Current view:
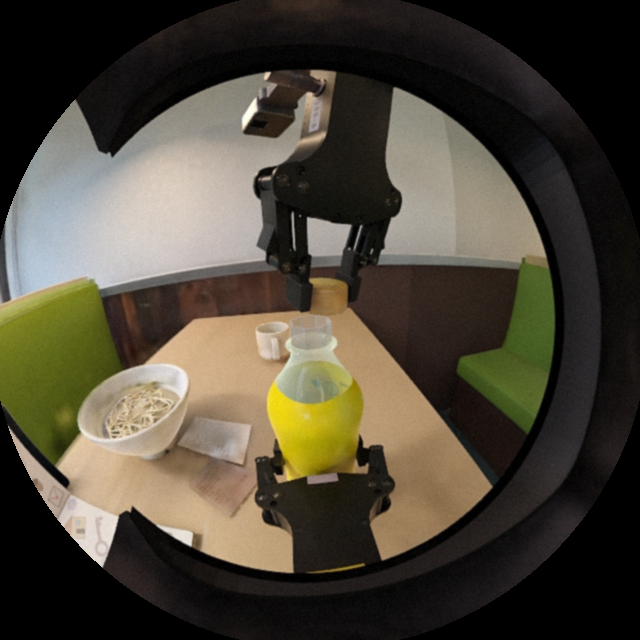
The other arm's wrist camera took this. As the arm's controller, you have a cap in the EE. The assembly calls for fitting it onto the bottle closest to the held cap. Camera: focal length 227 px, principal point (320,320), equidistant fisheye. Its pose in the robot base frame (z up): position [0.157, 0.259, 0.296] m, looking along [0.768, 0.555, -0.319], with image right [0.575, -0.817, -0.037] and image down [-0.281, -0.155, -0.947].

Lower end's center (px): (322,306)
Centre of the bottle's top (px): (310,321)
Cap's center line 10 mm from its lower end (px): (323,292)
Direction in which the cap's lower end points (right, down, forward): [-0.04, 0.92, 0.40]
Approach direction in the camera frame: [0.04, 0.95, 0.32]
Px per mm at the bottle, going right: 1.7
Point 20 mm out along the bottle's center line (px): (308,288)
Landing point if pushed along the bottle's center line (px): (323,313)
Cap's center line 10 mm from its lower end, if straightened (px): (322,291)
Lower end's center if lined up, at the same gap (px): (309,314)
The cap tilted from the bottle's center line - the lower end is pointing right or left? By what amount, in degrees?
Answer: 4° left
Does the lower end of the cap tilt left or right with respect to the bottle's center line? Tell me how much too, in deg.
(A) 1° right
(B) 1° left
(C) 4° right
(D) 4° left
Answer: D
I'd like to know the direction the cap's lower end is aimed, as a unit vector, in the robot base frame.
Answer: [0.03, 0.11, -0.99]
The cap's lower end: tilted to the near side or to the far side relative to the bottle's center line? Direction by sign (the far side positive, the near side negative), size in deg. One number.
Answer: 5
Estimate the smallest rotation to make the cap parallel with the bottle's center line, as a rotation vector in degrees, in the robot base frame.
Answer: [-6, 2, 0]
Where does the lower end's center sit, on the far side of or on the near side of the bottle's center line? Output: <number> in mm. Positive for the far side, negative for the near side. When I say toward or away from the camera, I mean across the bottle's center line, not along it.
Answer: 15.7
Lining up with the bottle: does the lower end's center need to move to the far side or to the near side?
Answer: Near side
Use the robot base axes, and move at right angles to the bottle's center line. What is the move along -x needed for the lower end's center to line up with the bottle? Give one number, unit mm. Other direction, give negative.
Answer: 17.5
